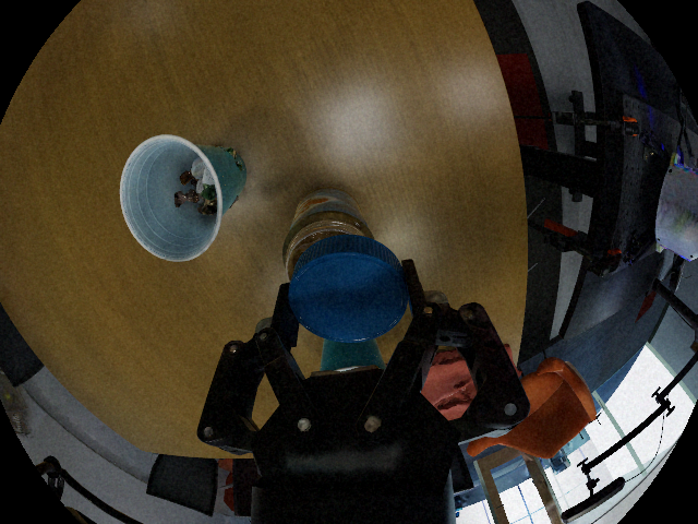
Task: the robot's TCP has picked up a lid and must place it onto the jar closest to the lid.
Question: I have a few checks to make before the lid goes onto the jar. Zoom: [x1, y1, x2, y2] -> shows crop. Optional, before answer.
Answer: [250, 140, 470, 360]
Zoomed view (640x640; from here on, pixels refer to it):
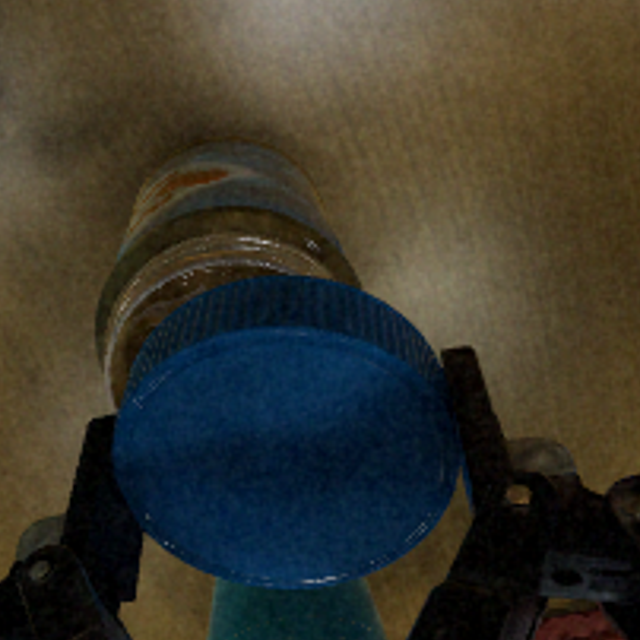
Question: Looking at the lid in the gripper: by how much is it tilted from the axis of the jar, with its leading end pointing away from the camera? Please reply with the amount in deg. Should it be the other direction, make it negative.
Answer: -5
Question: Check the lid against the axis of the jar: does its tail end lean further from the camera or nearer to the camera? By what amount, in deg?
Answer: Further, 5°
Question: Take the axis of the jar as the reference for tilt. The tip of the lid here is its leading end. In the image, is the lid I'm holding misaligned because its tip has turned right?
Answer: Yes
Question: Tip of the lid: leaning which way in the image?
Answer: Right
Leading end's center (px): (287, 420)
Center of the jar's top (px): (234, 382)
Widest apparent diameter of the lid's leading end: 322 px
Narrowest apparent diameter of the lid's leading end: 258 px
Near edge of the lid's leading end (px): (274, 273)
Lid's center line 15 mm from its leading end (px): (285, 464)
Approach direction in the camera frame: [-0.08, -0.46, 0.88]
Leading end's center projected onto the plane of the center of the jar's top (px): (280, 379)
